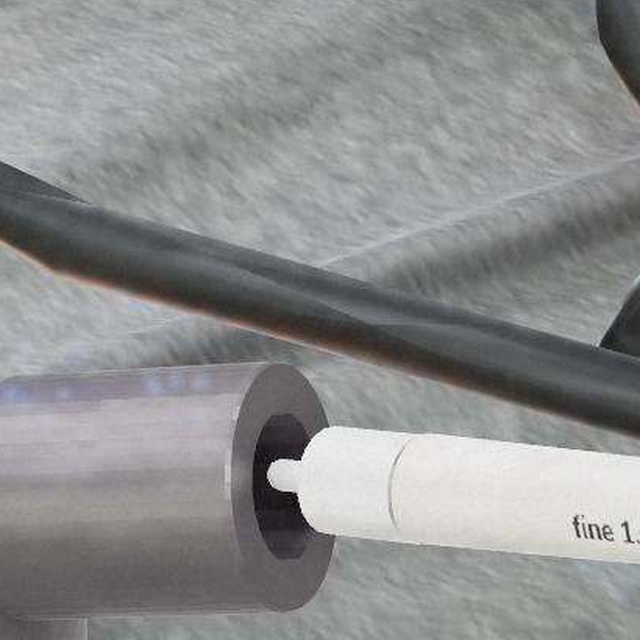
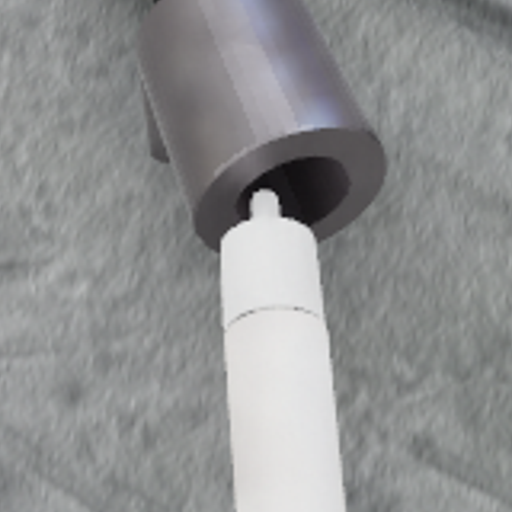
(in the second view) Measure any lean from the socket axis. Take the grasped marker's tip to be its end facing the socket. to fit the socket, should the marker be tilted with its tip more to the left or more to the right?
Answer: left

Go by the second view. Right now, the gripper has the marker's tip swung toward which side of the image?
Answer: Right

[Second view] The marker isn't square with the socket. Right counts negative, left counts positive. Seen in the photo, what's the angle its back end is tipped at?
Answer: 14°

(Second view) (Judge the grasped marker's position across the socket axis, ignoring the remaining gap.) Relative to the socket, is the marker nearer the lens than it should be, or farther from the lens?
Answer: Nearer

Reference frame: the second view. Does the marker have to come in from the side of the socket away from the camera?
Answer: No

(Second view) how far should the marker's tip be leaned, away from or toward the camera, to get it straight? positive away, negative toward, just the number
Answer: -7°

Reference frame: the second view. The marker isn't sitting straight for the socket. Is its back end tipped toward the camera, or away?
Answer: Toward

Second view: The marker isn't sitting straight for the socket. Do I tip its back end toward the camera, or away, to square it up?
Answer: Away

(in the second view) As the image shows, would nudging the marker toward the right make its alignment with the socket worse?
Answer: No

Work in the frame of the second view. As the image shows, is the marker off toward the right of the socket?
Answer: No

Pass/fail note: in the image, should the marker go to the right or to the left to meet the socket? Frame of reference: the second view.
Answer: To the right
